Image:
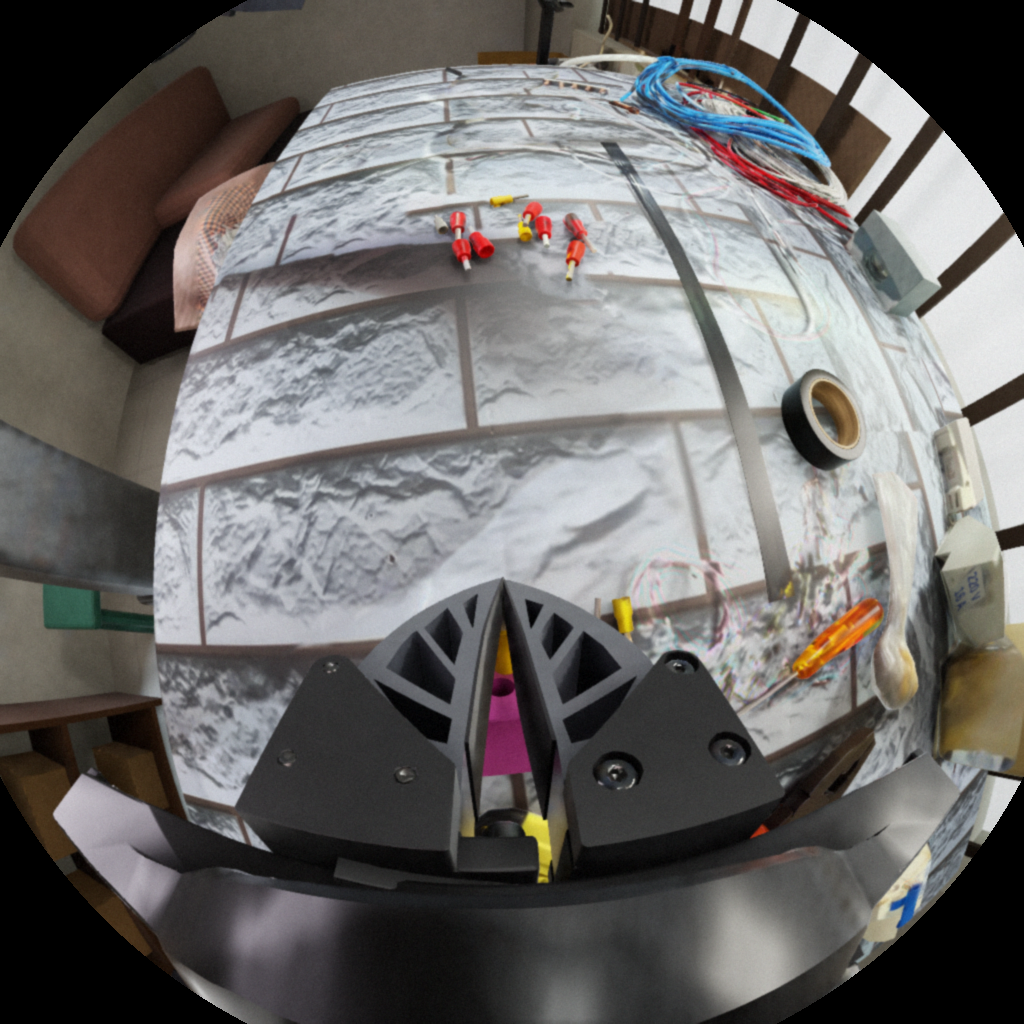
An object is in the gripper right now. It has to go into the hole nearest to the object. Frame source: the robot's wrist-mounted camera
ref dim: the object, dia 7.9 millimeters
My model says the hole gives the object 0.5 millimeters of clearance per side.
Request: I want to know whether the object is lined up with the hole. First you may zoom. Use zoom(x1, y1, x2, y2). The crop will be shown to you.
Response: zoom(430, 610, 560, 740)
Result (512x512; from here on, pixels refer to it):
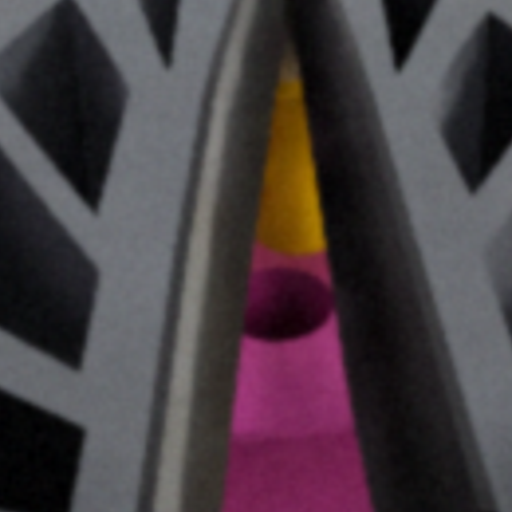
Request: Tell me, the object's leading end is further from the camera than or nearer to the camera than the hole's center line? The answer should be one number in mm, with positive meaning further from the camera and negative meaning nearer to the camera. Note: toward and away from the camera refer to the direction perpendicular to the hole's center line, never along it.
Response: 9
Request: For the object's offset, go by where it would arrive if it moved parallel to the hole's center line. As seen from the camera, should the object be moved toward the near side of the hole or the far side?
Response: near
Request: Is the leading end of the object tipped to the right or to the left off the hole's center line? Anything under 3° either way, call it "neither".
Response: neither
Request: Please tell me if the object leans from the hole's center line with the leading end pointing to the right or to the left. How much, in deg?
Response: 1° right
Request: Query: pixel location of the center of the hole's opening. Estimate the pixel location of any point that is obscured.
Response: [277, 303]
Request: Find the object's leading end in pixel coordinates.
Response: [298, 226]
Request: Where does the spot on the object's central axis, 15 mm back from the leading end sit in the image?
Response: [289, 81]
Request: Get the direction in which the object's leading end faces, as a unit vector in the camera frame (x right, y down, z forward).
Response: [0.04, 0.96, 0.29]
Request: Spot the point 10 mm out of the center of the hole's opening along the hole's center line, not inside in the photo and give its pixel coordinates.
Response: [272, 207]
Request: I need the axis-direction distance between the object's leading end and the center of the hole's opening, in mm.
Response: 1
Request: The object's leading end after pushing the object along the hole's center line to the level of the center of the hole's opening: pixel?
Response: [298, 233]
